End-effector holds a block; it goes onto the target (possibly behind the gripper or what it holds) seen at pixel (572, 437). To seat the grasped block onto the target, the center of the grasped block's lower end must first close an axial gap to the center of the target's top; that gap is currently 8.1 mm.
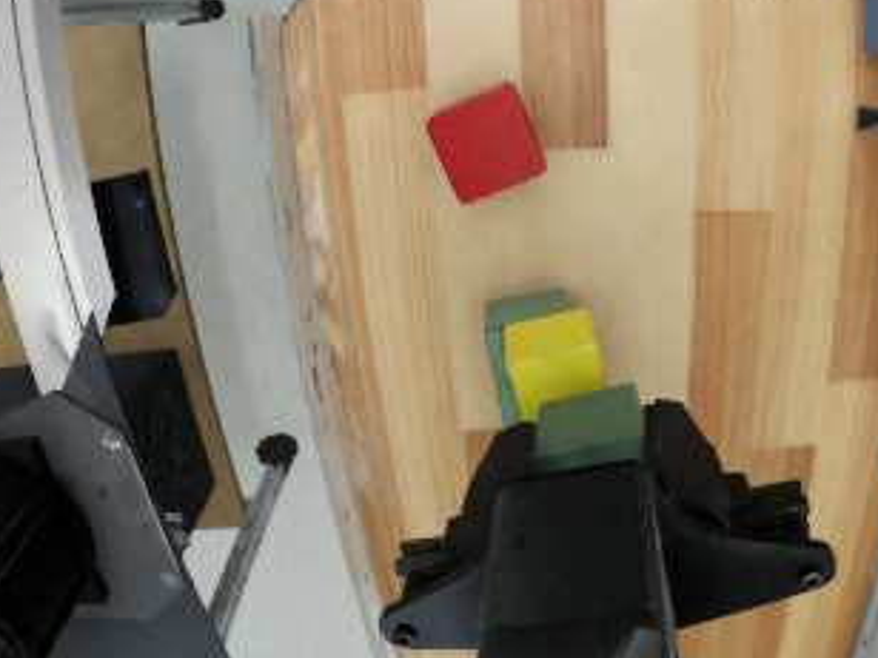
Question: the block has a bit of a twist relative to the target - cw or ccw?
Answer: ccw
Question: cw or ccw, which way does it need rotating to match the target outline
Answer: cw
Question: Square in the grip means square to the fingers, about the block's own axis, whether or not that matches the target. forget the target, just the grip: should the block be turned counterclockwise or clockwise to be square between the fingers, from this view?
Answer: clockwise
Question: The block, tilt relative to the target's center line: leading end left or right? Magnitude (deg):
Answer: Right, 6°
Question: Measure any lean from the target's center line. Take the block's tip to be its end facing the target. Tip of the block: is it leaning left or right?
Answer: Right.
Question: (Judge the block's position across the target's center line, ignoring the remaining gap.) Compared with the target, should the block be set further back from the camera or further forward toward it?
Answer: Further back
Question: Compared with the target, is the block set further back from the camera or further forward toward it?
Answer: Further forward
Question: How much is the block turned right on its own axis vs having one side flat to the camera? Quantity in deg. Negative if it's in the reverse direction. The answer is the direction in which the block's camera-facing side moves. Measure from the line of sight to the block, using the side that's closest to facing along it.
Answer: -13
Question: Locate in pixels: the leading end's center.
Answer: (598, 433)
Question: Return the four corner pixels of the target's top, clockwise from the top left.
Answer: (504, 363), (598, 341), (632, 502), (549, 521)
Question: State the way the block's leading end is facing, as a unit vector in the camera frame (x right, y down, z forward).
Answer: [-0.01, -0.47, 0.88]
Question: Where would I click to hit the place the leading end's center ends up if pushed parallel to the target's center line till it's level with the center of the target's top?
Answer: (594, 419)
